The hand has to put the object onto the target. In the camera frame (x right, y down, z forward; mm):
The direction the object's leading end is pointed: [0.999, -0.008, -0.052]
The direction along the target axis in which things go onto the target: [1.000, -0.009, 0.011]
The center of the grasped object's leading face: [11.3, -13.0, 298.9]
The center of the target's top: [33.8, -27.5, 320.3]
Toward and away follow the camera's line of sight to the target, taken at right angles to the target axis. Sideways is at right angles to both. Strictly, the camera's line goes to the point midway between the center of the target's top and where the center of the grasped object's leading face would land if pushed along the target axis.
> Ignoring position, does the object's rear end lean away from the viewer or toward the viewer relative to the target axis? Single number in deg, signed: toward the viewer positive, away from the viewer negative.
-3.6

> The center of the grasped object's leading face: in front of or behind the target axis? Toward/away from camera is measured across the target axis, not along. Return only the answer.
In front

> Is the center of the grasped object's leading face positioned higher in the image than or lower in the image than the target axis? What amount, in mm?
12.9 mm lower

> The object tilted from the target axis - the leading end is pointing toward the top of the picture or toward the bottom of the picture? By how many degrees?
0.2 deg up
